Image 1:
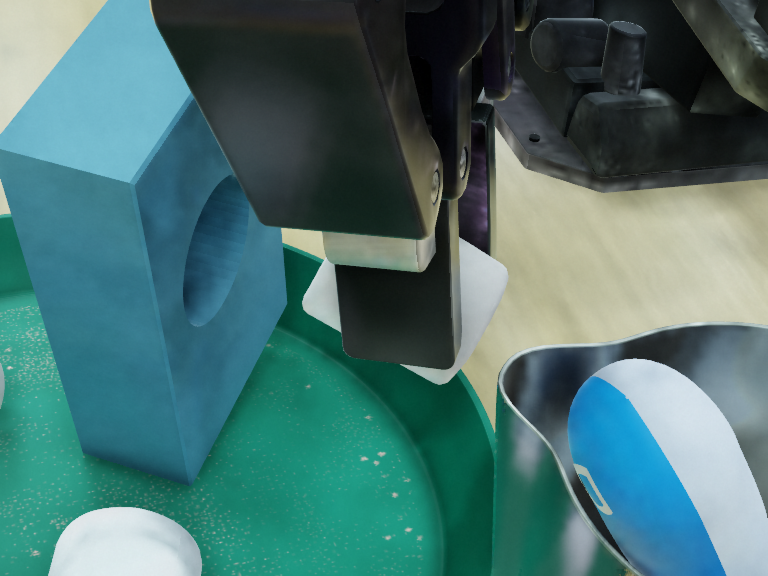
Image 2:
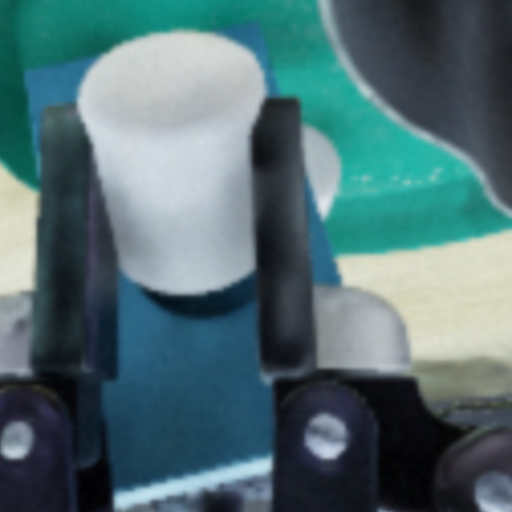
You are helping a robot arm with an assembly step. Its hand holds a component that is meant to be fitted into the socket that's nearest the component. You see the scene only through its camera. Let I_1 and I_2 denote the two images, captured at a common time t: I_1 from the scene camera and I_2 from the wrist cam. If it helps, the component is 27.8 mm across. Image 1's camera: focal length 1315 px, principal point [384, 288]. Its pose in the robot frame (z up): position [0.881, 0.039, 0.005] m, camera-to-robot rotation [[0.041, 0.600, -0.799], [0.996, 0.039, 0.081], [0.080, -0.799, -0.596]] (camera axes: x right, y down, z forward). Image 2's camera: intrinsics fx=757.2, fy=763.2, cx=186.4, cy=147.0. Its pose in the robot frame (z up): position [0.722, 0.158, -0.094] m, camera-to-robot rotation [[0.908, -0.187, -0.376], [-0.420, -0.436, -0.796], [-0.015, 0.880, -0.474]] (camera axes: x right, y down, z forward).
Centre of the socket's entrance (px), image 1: [217, 250]
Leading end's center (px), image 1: [333, 245]
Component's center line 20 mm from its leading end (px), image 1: [422, 296]
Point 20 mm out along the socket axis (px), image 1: [310, 275]
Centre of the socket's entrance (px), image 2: [202, 241]
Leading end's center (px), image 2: [191, 234]
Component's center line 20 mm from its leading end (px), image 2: [179, 143]
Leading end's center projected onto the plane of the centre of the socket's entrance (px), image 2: [198, 280]
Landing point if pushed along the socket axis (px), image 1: [219, 215]
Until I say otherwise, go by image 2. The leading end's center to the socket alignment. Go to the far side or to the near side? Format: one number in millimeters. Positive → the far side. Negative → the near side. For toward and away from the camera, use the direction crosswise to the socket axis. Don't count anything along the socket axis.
+8.1
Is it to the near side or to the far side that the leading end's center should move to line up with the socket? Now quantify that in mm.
8.1 mm to the far side
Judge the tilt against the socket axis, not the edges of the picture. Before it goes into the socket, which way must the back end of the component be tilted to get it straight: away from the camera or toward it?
The back end must be tilted 22° toward the camera.
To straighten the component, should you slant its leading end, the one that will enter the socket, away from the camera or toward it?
away
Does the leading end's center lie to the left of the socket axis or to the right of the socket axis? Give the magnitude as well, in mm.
1.8 mm left
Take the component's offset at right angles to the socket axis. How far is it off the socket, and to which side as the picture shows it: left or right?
1.8 mm to the left
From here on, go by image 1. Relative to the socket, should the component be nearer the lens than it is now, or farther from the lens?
Farther
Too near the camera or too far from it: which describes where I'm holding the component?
Too near the camera.
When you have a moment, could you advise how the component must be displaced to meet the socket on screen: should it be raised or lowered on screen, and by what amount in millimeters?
Lowered, 7.0 mm
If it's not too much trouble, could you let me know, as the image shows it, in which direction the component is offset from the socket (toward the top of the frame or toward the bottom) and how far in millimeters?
Toward the top of the frame, 7.0 mm
